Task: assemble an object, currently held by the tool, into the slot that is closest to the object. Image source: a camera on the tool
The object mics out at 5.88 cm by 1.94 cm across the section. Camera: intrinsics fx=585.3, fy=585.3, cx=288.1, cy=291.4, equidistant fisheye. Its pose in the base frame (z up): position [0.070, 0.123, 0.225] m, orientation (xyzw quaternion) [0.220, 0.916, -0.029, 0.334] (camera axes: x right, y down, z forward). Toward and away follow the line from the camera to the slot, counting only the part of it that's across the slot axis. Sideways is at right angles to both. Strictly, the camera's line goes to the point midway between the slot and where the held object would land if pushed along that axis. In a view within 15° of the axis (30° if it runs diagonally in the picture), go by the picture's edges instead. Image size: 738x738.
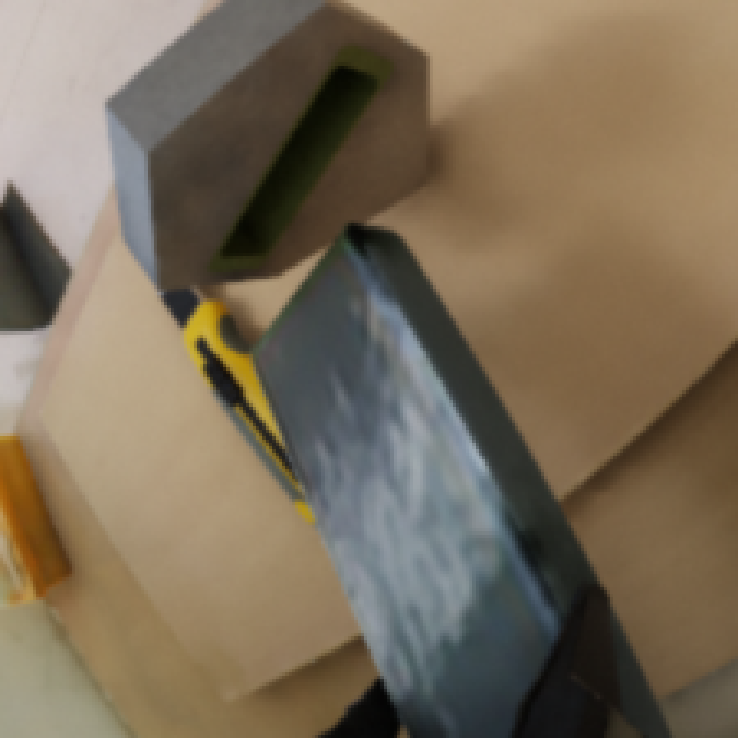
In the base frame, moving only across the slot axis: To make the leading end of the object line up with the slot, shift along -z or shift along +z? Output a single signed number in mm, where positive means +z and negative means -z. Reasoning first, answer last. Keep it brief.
Move right ≈ 18.9 mm, along [-0.84, -0.31, -0.45]
Move to the far side ≈ -29.3 mm, along [0.42, 0.16, -0.89]
z: 18.9 × -0.45 + -29.3 × -0.89 = 17.6 mm
Final answer: 17.6
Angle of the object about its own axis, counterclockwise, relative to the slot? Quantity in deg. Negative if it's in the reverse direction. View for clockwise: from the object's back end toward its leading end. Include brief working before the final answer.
Across its leading end, its midline runs from (270, 349) to (370, 222)
Matched to the slot, that would run from (264, 349) to (376, 223)
So it's rolled about 5° counterclockwise
Final answer: 5
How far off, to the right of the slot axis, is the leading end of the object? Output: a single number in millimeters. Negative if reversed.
-18.9
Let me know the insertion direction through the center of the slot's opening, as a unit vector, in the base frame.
[0.35, -0.94, 0.00]
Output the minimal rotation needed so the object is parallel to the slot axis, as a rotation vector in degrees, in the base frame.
[-15, -5, 6]
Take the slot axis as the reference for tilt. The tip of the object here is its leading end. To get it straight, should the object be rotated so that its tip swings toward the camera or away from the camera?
Toward the camera
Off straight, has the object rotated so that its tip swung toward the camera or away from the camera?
Away from the camera
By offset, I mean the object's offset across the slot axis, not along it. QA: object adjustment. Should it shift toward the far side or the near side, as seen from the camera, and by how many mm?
Near side, 29.3 mm
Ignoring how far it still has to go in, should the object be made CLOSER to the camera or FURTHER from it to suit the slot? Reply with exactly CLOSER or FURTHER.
CLOSER
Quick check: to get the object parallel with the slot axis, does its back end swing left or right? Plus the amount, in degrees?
right, 12 degrees
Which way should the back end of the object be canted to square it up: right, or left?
It should be canted right.
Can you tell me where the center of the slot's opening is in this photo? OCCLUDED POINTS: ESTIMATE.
(297, 169)
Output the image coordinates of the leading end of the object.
(315, 292)
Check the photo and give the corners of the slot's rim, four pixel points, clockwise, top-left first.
(337, 62), (382, 80), (266, 254), (216, 258)
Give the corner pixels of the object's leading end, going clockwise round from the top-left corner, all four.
(346, 218), (393, 226), (291, 349), (247, 349)
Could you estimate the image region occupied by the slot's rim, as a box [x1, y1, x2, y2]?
[216, 62, 382, 258]
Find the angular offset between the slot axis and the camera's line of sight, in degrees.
58 degrees
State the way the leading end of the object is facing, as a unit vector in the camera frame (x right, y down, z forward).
[-0.35, -0.76, 0.54]
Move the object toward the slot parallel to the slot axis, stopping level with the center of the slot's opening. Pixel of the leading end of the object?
(282, 254)
